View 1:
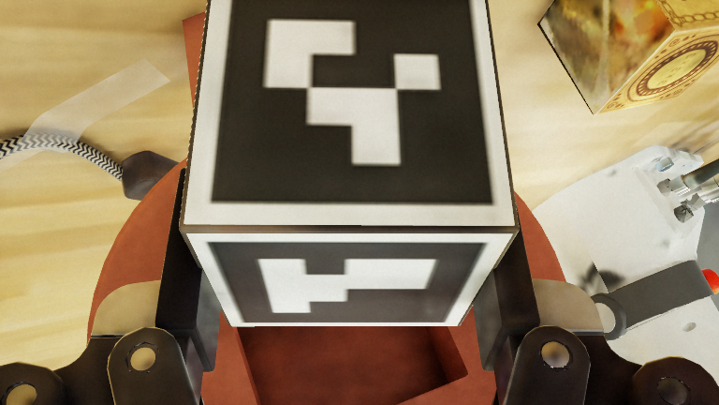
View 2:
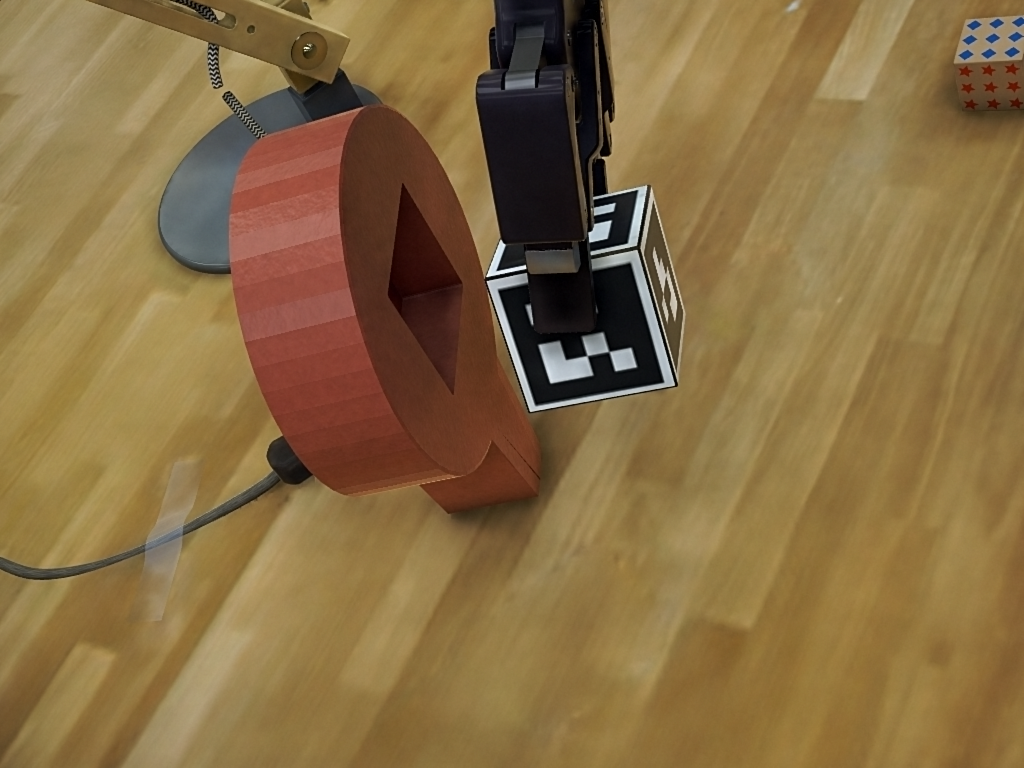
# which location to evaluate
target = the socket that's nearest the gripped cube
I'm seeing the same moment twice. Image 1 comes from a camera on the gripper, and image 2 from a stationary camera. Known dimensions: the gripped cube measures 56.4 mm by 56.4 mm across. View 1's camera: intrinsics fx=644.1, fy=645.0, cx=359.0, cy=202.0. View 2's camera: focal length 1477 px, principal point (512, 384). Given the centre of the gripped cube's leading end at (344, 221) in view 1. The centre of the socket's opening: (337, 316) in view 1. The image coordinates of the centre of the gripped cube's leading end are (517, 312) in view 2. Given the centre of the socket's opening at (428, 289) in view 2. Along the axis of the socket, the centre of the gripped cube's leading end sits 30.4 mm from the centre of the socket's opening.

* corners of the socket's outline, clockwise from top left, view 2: (402, 181), (463, 283), (453, 396), (387, 295)
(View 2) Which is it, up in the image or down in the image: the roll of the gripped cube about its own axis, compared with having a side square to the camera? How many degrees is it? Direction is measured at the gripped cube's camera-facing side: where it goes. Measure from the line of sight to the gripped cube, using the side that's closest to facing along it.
down, 24.7°
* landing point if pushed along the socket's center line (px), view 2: (443, 330)
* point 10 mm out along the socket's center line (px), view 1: (338, 307)
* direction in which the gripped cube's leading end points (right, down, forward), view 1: [-0.04, 0.45, 0.89]
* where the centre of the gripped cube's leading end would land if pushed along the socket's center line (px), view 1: (341, 260)
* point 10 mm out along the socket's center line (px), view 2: (452, 283)
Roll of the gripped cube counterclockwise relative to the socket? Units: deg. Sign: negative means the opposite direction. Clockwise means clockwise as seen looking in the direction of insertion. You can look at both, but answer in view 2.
-20.9
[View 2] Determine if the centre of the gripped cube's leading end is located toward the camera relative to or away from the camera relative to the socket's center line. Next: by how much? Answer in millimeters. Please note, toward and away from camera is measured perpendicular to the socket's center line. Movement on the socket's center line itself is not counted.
away, 6 mm
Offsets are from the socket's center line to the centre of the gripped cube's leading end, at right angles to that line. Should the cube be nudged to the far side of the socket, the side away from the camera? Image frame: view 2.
No
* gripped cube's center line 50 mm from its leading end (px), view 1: (349, 110)
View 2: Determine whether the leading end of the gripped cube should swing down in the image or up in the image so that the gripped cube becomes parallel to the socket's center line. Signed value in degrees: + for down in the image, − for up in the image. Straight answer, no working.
1.9
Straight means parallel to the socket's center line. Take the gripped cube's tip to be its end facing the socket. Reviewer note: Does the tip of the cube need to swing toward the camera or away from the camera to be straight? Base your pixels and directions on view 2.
The tip needs to swing 2.1° away from the camera.
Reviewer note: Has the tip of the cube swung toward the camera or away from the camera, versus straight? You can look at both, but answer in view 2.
The tip has swung 2.1° toward the camera.
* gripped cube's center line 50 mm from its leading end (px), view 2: (647, 286)
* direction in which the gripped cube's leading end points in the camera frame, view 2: [-0.95, 0.18, 0.27]
